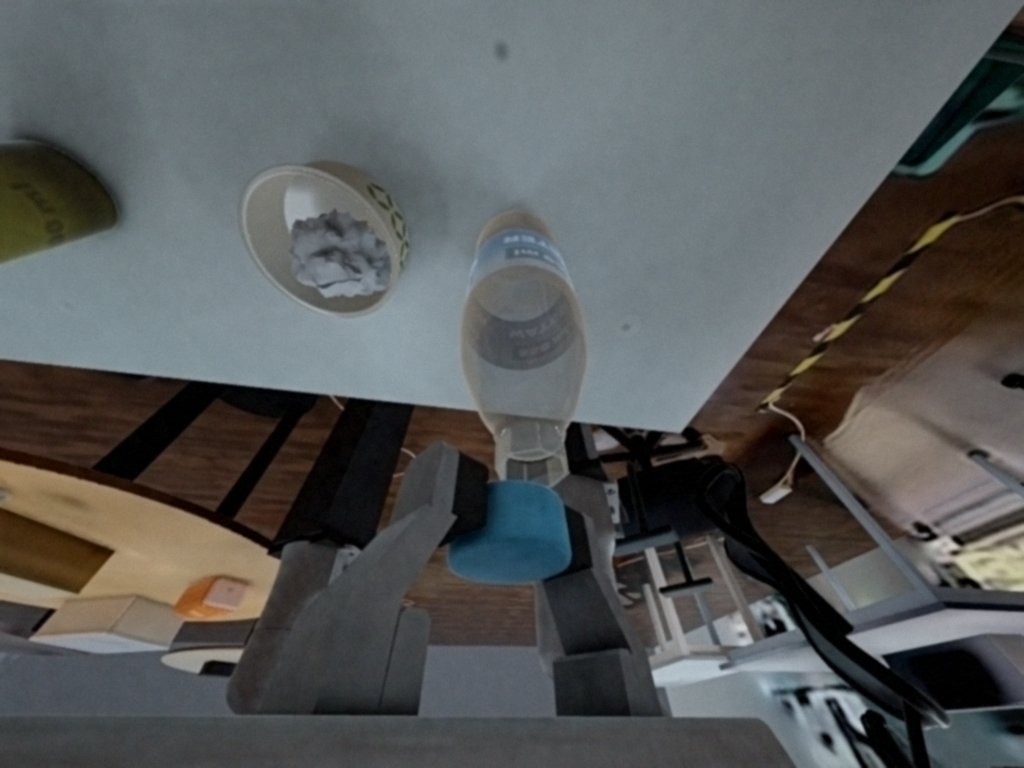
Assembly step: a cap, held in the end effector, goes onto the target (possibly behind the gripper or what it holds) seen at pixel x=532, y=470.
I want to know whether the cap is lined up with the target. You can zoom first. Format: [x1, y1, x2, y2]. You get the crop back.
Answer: [420, 350, 680, 610]
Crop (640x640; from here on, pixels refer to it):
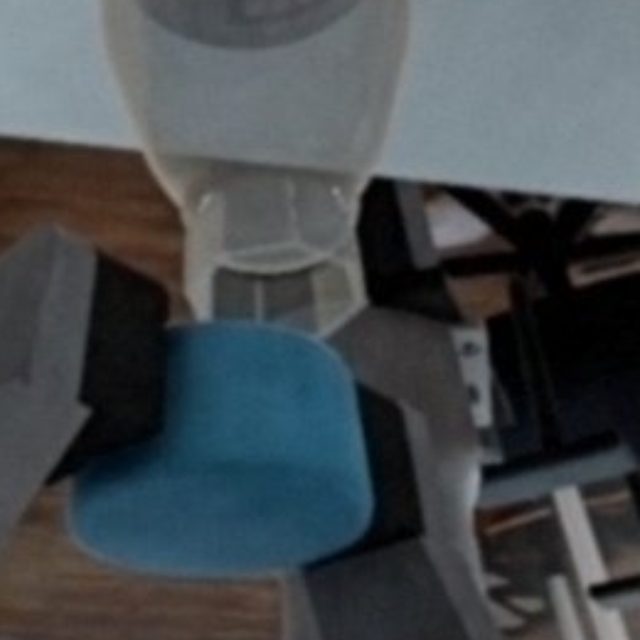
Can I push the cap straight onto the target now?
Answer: No. Shift the cap 7.9 mm right and 8.6 mm away from the camera. Then slide it straight on.
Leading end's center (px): (217, 388)
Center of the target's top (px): (276, 297)
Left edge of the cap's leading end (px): (82, 395)
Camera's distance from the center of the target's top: 11.2 cm
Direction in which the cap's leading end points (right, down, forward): [-0.03, -0.67, 0.75]
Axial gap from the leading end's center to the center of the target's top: 17.4 mm
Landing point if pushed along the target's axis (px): (216, 262)
